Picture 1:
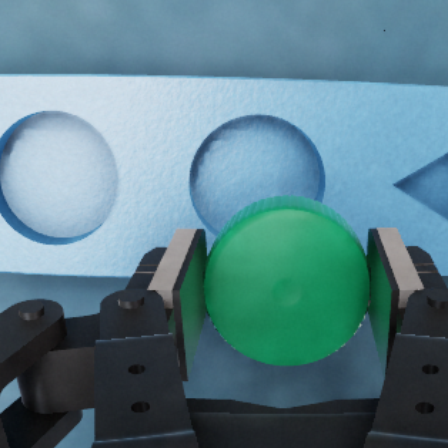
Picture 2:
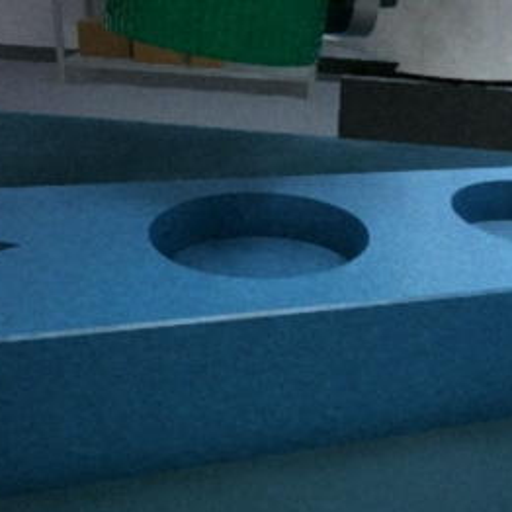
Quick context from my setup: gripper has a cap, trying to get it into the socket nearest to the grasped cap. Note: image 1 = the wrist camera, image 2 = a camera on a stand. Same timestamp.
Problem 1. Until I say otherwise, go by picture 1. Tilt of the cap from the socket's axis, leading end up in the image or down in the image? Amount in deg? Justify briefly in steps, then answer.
Leading end at x=287, y=272
10 mm back along its center line: x=287, y=283
If it were straight, that would be at x=292, y=283
The difference has a component of 0.4 px up in the image
At about 3.78 px/mm, that's 0.4 / 3.78 = 0.1 mm
Its tail end leans asin(0.1 / 10) = 1° that way, so its leading end points down in the image
Answer: down, 1°

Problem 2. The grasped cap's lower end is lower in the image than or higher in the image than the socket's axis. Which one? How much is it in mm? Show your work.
Leading end at x=287, y=272, socket at x=257, y=183
Gap along the axis ≈ 32.5 mm
Pushed straight in, it lands at x=273, y=243
Its miss has a component of 60.7 px down in the image
Scale that way ≈ 3.12 px/mm
Offset = 60.7 / 3.12 = 19.5 mm
Answer: lower, 19.5 mm

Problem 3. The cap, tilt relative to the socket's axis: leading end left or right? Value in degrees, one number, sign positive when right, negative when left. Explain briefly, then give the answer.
Leading end at x=287, y=272
10 mm back along its center line: x=287, y=283
If it were straight, that would be at x=292, y=283
The difference has a component of 5.2 px left
At about 3.97 px/mm, that's 5.2 / 3.97 = 1.3 mm
Its tail end leans asin(1.3 / 10) = 7° that way, so its leading end points right
Answer: 7
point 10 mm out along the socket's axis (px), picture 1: x=260, y=187
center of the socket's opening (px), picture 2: x=260, y=229
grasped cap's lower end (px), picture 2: x=213, y=40
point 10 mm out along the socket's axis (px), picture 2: x=261, y=181
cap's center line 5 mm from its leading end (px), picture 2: x=216, y=14
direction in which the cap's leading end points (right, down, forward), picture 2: [-0.19, 0.89, 0.41]
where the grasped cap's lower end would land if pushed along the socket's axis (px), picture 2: x=216, y=197
